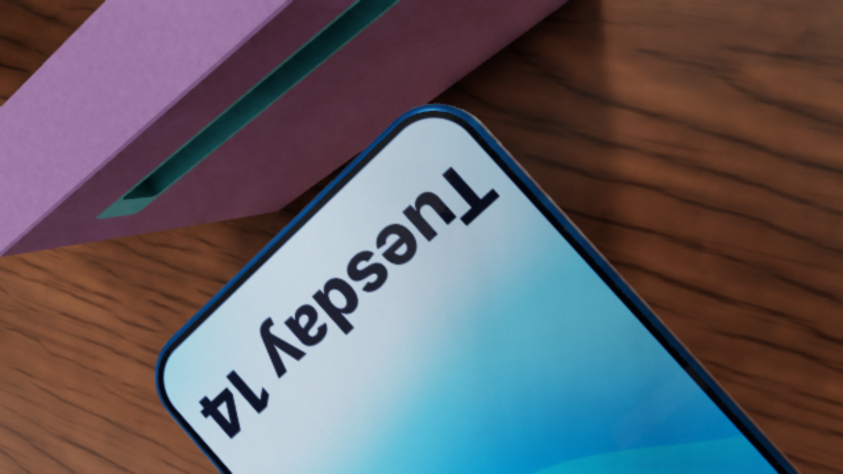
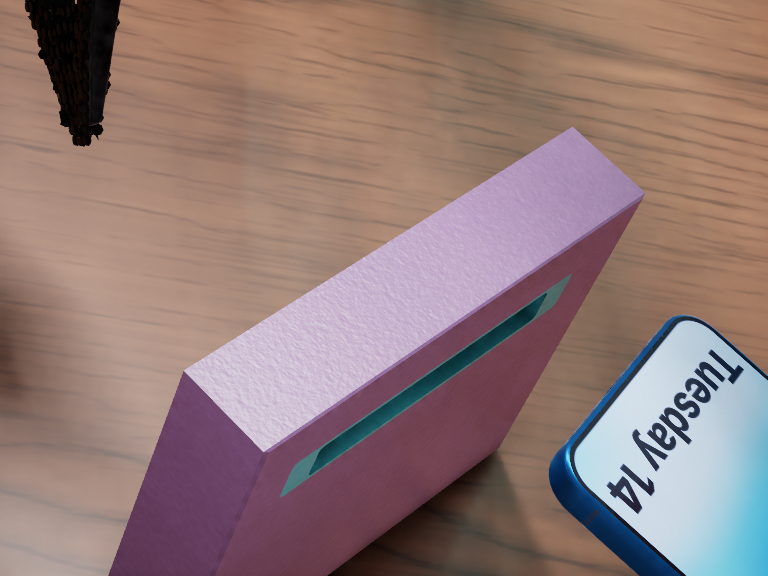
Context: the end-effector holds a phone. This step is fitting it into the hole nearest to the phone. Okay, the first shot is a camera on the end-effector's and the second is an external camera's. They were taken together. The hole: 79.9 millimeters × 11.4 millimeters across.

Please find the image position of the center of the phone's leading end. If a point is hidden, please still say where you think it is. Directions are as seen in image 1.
[282, 231]
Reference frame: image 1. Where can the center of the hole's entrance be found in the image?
[252, 104]
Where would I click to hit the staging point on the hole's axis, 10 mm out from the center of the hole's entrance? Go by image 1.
[273, 143]
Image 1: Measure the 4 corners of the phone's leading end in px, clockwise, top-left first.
[148, 356], [416, 97], [424, 100], [169, 345]
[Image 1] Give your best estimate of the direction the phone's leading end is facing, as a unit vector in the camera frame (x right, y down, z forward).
[-0.67, -0.74, 0.04]
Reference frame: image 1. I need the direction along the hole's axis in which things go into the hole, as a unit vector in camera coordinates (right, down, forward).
[-0.49, -0.86, 0.10]
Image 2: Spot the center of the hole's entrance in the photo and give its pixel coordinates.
[433, 380]
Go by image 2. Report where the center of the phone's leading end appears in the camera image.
[612, 385]
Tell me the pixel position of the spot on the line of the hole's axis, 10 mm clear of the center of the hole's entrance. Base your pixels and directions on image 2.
[463, 409]
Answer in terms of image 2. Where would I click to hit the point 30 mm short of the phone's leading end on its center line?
[715, 477]
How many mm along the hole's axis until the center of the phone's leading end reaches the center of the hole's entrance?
34.0 mm
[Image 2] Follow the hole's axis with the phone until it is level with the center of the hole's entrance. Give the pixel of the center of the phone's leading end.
[503, 281]
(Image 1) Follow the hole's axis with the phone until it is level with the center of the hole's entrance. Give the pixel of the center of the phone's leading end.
[191, 66]
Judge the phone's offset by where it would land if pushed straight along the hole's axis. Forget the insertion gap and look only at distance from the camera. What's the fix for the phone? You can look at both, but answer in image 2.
Move it away from the camera.
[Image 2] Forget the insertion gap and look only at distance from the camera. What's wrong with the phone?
Too close to the camera.
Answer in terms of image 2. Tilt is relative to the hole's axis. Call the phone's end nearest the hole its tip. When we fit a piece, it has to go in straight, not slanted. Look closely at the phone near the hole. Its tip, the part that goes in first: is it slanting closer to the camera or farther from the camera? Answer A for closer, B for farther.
A
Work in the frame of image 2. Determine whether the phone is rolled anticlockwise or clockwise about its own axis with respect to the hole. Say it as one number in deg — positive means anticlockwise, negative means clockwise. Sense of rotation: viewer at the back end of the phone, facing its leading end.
-11
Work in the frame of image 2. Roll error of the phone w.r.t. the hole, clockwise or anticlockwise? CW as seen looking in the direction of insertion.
Clockwise
